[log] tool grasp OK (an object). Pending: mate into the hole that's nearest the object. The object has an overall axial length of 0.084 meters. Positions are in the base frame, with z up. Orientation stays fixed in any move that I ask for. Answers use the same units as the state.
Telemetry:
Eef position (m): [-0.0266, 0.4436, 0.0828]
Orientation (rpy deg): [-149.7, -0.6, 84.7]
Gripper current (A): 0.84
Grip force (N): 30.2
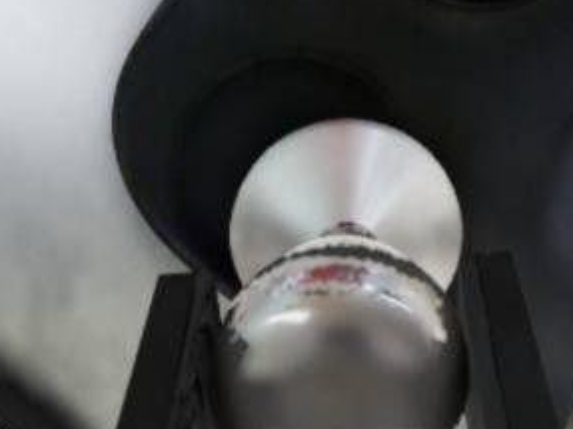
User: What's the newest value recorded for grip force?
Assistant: 30.2 N
